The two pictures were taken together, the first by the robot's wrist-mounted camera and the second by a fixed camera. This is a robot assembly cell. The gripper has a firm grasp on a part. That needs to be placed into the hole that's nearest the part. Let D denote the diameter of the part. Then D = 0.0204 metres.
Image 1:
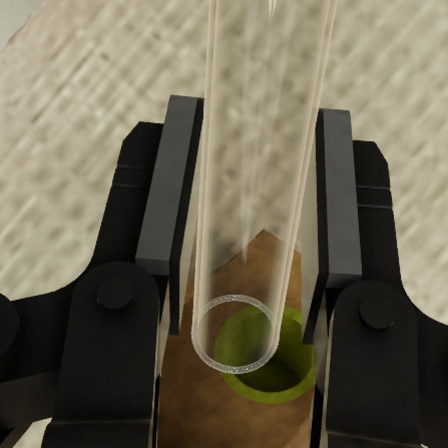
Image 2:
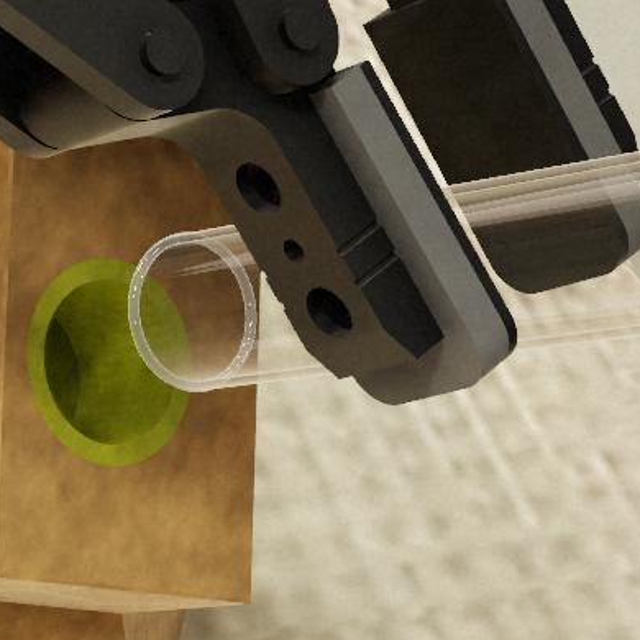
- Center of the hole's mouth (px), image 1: (270, 350)
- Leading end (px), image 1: (235, 334)
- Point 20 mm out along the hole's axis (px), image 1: (276, 300)
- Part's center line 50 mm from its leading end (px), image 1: (252, 183)
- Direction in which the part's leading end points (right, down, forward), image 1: [-0.11, 0.79, 0.61]
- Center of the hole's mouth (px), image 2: (111, 361)
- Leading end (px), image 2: (189, 312)
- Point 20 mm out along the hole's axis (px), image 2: (210, 345)
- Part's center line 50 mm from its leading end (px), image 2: (456, 271)
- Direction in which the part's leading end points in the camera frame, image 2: [-0.62, 0.11, 0.78]
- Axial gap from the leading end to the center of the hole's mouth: 8 mm
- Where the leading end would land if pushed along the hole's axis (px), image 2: (149, 319)
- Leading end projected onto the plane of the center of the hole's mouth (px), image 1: (233, 353)
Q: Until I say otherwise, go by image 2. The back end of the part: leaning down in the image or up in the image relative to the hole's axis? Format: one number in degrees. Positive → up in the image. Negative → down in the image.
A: -1
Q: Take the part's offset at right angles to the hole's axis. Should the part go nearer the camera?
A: Yes
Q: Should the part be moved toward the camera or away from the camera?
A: toward the camera
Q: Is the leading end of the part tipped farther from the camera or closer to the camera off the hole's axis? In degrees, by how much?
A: Farther, 1°
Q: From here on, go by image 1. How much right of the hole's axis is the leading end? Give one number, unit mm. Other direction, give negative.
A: -9
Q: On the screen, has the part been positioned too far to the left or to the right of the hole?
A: It has been positioned too far to the left.
